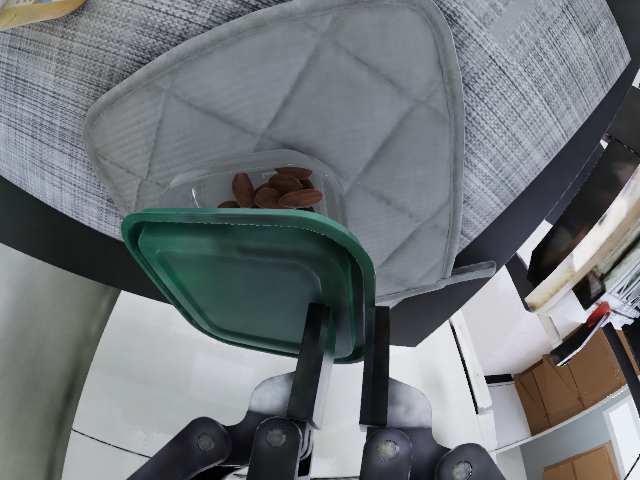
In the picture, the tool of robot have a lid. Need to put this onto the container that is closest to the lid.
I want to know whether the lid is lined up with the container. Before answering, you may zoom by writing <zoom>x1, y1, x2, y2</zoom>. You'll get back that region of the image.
<zoom>140, 80, 520, 460</zoom>
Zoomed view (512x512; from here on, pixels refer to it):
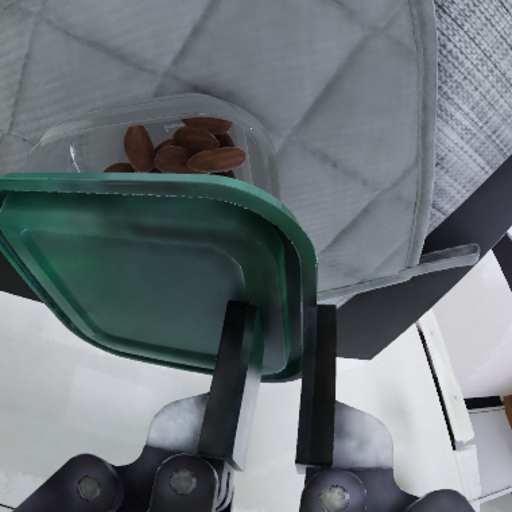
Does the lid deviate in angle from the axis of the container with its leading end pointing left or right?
Right
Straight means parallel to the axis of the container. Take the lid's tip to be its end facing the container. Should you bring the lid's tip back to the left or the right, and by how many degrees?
The left, 12°
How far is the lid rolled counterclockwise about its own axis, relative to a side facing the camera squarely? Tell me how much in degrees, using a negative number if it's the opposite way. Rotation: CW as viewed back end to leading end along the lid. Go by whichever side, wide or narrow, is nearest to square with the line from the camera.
29
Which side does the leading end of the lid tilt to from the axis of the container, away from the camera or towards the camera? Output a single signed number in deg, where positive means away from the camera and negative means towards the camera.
-8
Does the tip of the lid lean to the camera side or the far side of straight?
It leans to the camera side, by 8°.
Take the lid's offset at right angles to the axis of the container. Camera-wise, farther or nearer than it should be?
Nearer
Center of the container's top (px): (160,233)
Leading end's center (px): (153,289)
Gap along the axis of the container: 31.1 mm
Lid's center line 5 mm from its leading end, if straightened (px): (150,303)
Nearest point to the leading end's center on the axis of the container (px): (149,305)
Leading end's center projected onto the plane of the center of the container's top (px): (164,216)
